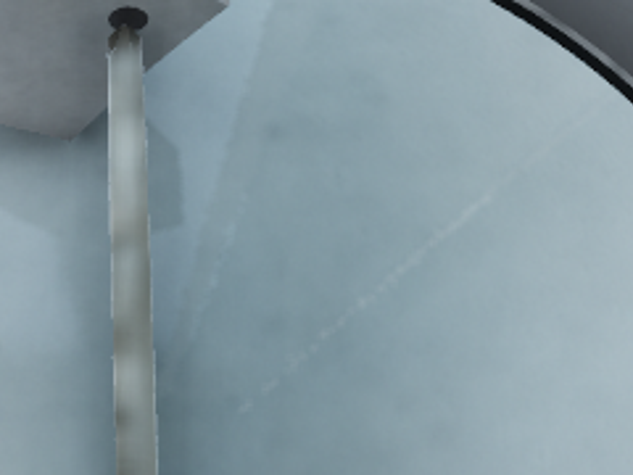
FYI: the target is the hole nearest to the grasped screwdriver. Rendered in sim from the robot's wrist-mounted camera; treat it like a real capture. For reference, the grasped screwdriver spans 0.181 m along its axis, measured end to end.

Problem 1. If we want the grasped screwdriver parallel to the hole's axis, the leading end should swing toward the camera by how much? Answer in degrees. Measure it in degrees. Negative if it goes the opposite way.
0
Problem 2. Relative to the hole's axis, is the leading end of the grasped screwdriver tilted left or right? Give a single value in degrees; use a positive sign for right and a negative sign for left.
0
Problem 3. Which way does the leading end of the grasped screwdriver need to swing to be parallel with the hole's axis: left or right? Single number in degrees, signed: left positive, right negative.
0
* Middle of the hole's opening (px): (128, 19)
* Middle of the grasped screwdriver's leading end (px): (124, 27)
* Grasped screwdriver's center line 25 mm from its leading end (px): (126, 138)
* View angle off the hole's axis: 43 degrees
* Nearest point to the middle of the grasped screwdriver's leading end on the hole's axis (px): (128, 26)
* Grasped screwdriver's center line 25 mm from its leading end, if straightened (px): (126, 138)
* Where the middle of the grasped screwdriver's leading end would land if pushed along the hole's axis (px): (124, 20)
